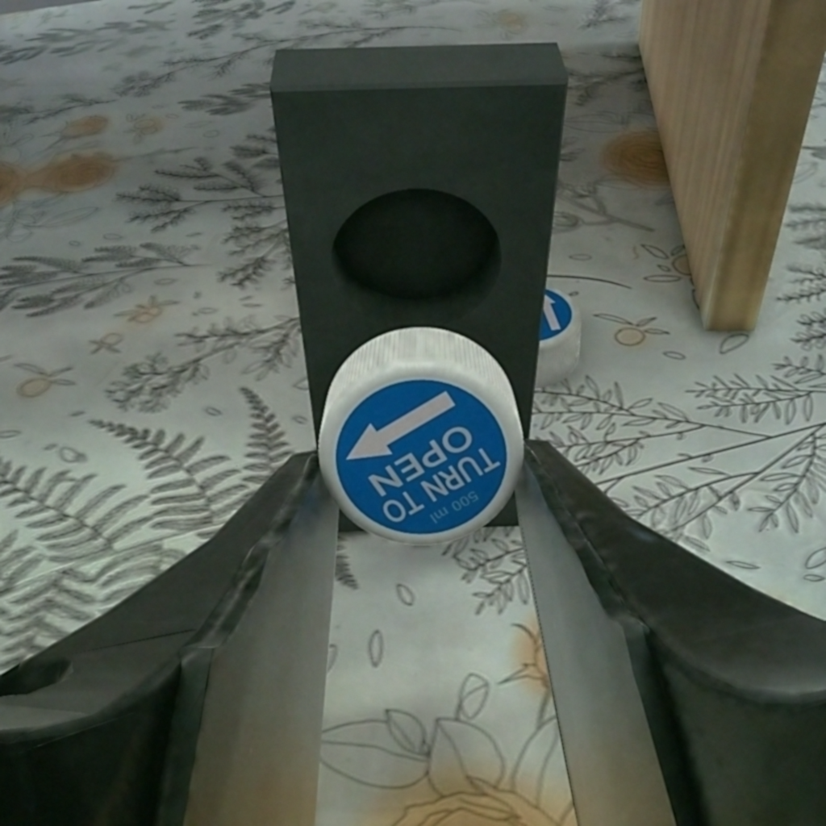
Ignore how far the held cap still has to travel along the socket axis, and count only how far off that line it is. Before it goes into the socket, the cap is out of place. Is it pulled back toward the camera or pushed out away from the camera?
Pushed out
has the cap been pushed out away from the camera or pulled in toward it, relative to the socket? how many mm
pushed out away from the camera, 3 mm
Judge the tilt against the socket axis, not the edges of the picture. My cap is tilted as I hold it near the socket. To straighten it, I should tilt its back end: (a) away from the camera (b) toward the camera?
a
